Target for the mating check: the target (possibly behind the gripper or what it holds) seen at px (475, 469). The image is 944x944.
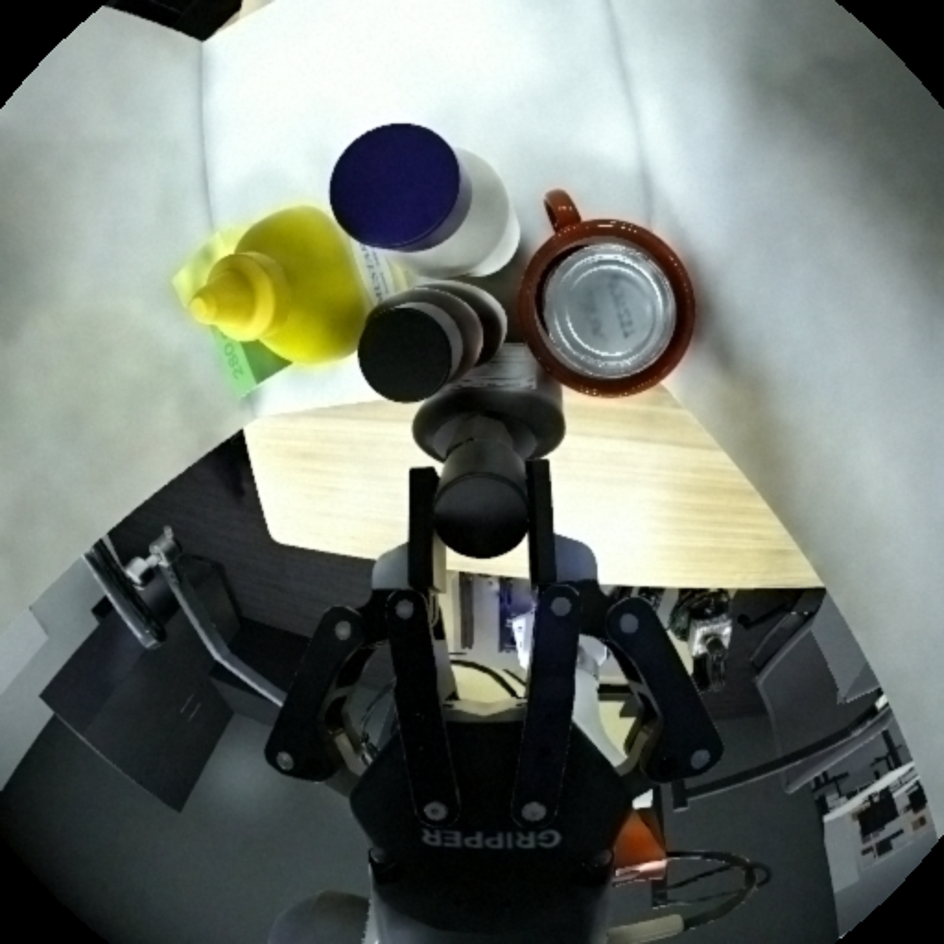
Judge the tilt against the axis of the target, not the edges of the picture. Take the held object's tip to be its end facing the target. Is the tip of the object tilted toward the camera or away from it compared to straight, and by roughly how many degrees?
Away from the camera, 5°
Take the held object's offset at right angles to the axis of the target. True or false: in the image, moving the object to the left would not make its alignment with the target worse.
True
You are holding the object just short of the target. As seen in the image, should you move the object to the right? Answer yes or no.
No
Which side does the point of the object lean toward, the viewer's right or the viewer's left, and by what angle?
The viewer's left, 4°
